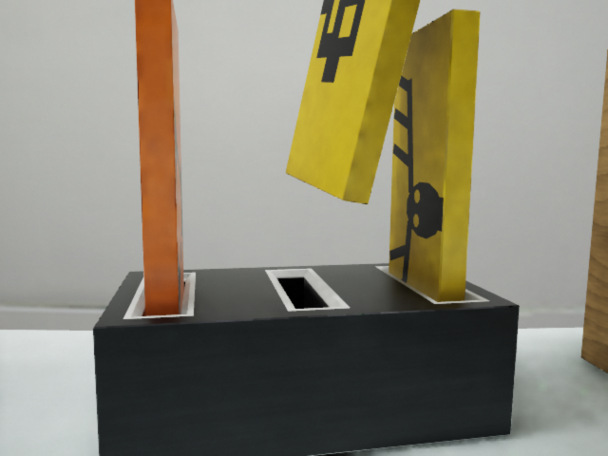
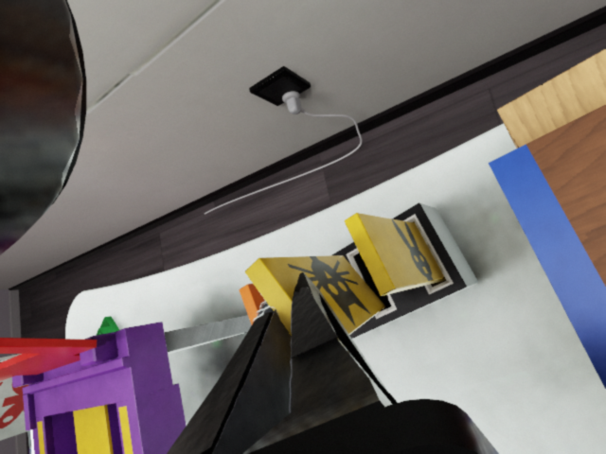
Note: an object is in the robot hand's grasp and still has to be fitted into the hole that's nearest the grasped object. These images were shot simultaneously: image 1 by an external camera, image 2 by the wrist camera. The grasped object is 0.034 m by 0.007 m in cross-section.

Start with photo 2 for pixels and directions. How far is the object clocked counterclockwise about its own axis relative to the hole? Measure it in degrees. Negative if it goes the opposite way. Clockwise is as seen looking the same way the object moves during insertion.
13.0
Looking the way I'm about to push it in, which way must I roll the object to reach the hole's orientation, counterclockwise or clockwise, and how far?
Clockwise, 13.0°.
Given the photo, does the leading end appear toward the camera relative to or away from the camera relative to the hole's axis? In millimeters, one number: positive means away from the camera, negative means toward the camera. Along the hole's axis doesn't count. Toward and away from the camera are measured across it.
-5.0
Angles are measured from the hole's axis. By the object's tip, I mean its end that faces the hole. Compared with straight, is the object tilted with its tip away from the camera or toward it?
It's tilted with its tip away from the camera.
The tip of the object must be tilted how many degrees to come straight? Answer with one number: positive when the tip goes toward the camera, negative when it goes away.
+12.6°
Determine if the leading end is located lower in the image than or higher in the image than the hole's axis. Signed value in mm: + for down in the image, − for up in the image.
0.9
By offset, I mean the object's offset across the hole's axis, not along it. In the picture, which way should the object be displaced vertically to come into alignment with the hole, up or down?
Up
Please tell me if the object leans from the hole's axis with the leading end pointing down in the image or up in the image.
up
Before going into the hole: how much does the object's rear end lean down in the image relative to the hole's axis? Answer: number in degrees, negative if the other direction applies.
2.2
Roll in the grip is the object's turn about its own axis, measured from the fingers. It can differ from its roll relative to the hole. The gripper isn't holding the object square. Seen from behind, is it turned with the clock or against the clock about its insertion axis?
It's turned against the clock.
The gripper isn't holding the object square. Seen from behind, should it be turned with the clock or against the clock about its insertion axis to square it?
It should be turned with the clock.
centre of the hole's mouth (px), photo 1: (301, 286)
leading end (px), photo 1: (322, 187)
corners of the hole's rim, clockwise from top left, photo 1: (271, 271), (306, 270), (340, 306), (295, 308)
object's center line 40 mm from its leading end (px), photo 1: (361, 21)
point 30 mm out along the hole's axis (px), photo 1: (302, 169)
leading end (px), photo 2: (358, 284)
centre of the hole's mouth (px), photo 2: (370, 280)
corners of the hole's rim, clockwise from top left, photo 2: (349, 255), (363, 247), (393, 307), (377, 314)
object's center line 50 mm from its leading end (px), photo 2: (328, 294)
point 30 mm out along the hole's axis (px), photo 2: (345, 284)
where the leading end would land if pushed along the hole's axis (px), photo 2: (378, 281)
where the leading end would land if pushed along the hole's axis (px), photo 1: (320, 287)
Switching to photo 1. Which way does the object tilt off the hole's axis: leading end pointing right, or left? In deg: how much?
left, 12.4°
